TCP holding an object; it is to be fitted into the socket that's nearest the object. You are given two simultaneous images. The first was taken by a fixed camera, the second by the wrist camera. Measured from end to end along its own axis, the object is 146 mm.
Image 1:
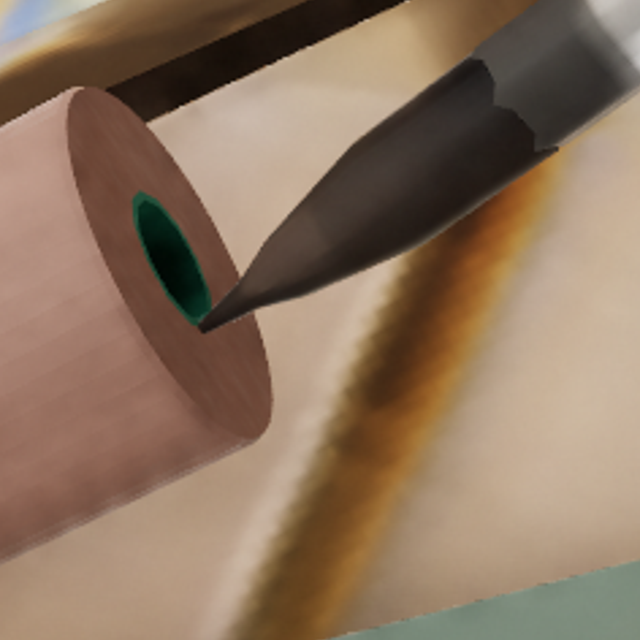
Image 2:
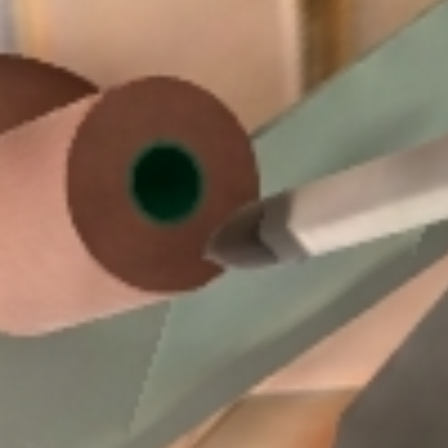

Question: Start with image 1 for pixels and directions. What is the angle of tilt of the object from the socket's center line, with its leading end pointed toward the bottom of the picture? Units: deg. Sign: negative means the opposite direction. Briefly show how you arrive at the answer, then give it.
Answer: Leading end at (201, 329)
30 mm back along its center line: (589, 46)
If it were straight, that would be at (636, 111)
The difference has a component of 79.0 px toward the top of the picture
At about 17.08 px/mm, that's 79.0 / 17.08 = 4.6 mm
Its back end leans asin(4.6 / 30) = 9° that way, so its leading end points toward the bottom of the picture
Answer: +9
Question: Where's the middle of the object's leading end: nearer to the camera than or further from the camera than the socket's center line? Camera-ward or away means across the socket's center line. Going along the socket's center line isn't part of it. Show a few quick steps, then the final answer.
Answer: Image 1: leading end at (201, 329), socket at (173, 260)
Image 2: leading end at (202, 254), socket at (166, 182)
Let g be the gap along the axis, d the offset away from image 1's camera, and s the offset downward in image 1
s ≈ 4.8 mm
In image 1 it looks -0.4 mm out along the axis: 0.96 g + 0.29 d = -0.4
In image 2 it looks 9.4 mm across the axis (down is positive): -0.87 d + 0.49 s = 9.4
Solving: g = 2.0 mm, d = -8.1 mm
Answer: Nearer
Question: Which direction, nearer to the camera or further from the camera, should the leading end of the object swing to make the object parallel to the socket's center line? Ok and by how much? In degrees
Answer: 4° nearer
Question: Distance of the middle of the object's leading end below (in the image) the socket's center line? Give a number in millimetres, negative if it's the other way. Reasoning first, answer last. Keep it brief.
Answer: Leading end at (201, 329), socket at (173, 260)
Gap along the axis ≈ 2.1 mm
Pushed straight in, it lands at (173, 343)
Its miss has a component of 74.2 px toward the bottom of the picture
Scale that way ≈ 15.47 px/mm
Offset = 74.2 / 15.47 = 4.8 mm
Answer: +4.8
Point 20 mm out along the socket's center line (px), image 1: (440, 123)
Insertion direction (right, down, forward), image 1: [-0.84, 0.44, 0.32]
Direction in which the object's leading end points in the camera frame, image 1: [-0.74, 0.57, 0.37]
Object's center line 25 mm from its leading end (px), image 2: (293, 225)
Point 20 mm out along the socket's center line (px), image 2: (262, 148)
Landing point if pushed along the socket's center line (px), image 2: (192, 257)
